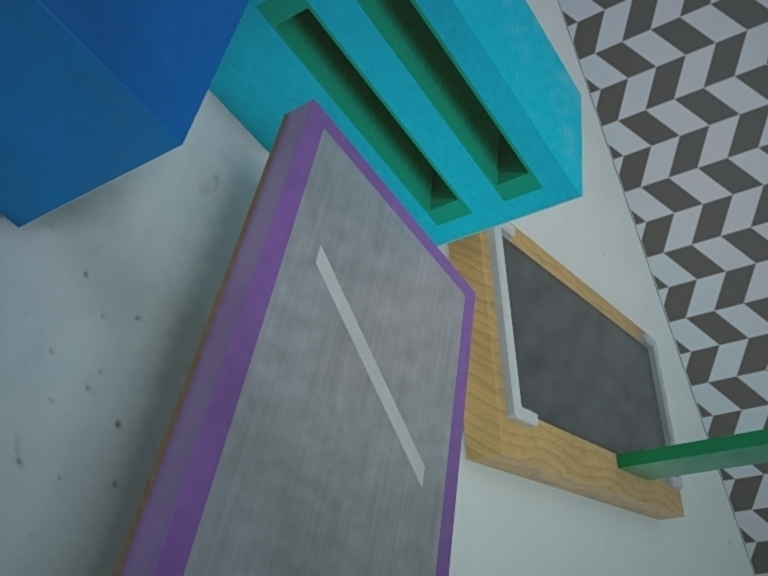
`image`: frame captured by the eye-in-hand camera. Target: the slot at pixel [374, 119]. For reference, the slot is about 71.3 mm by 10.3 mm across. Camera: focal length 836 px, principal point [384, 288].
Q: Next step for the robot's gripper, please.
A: Tilt the gripped part's rear end 3° to the far side, pivoting on its leading end. Shift the gripped part 8.2 mm left. Then push it straight in.
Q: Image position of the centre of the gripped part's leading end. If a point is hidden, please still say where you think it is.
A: [387, 211]
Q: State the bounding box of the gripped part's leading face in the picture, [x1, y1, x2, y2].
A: [283, 97, 476, 302]
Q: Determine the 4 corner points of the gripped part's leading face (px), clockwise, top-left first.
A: [283, 114], [314, 97], [476, 292], [447, 302]
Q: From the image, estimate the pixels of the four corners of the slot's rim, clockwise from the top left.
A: [275, 26], [307, 7], [458, 199], [428, 210]
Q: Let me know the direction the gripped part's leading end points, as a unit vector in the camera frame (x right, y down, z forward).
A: [0.14, -0.73, 0.67]
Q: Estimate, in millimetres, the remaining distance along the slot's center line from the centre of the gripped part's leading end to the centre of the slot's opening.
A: 32.3 mm
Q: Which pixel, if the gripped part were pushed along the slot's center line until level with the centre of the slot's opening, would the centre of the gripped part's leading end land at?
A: [404, 126]
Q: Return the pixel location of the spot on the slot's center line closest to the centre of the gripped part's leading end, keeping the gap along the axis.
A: [355, 204]
